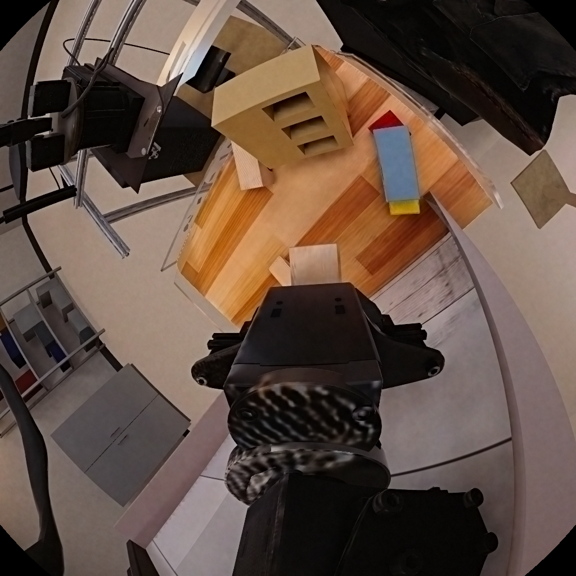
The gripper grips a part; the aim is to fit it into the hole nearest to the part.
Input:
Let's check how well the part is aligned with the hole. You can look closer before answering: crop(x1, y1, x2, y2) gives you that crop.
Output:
crop(190, 90, 420, 320)
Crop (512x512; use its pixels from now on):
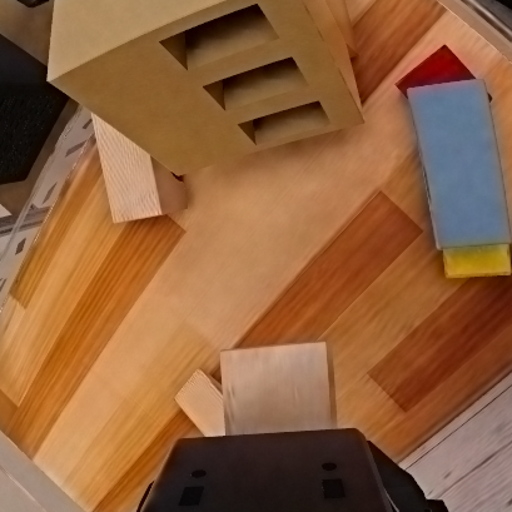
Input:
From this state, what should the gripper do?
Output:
Swing the part's back end 7.3° to the near side, pivoting on its leading end. Twist it 7.9° counterclockwise, as seen from its back end. Shift the part 3.0 mm right and 2.8 mm to the far side. Then slide it straight in.
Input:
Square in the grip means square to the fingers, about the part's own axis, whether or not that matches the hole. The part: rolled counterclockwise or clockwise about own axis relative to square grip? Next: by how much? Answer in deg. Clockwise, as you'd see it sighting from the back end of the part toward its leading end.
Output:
10.8° counterclockwise
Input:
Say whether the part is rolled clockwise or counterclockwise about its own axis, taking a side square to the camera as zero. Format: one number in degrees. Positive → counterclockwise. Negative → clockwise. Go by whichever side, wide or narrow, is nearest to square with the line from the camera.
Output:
11.8
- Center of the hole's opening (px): (256, 85)
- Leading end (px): (277, 346)
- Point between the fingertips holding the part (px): (281, 477)
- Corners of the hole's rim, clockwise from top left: (202, 86), (291, 56), (309, 85), (225, 111)
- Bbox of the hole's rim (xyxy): [202, 56, 309, 111]
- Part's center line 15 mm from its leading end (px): (281, 401)
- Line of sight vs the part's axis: 84.9°
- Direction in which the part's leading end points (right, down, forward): [-0.07, -0.99, -0.07]
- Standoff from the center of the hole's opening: 90.4 mm
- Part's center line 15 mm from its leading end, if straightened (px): (282, 400)
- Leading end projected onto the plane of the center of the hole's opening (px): (246, 81)
